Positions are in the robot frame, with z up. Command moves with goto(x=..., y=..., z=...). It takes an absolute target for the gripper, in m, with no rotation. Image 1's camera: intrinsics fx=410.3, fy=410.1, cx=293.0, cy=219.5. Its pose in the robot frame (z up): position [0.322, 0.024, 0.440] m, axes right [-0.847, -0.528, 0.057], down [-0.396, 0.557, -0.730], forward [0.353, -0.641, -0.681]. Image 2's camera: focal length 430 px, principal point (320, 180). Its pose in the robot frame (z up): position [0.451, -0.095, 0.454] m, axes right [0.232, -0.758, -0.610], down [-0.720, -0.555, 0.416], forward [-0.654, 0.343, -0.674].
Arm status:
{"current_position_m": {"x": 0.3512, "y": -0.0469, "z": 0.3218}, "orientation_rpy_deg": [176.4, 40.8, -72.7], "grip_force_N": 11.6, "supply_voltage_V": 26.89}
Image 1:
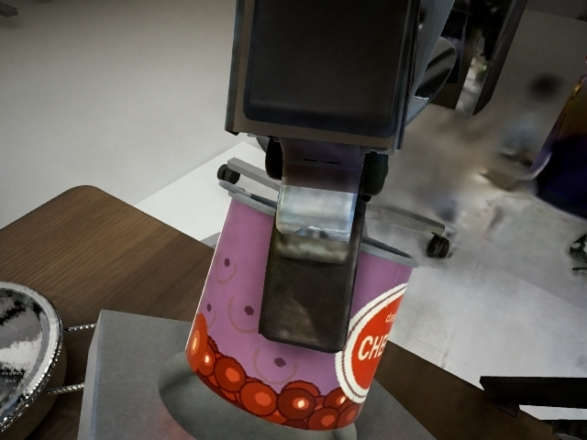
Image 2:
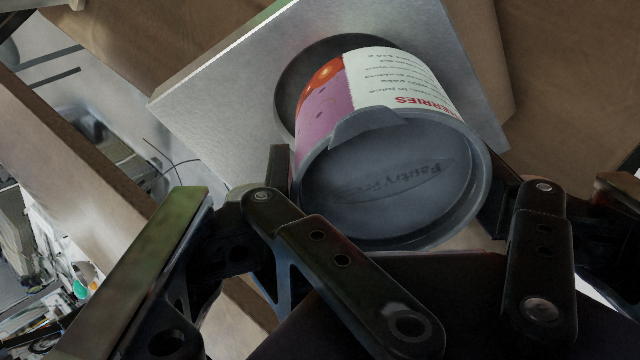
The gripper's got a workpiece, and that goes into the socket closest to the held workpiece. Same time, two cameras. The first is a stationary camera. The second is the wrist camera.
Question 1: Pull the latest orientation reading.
[176.4, 40.8, -72.7]
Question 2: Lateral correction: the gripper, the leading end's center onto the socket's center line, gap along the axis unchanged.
goto(x=0.3501, y=-0.0410, z=0.3269)
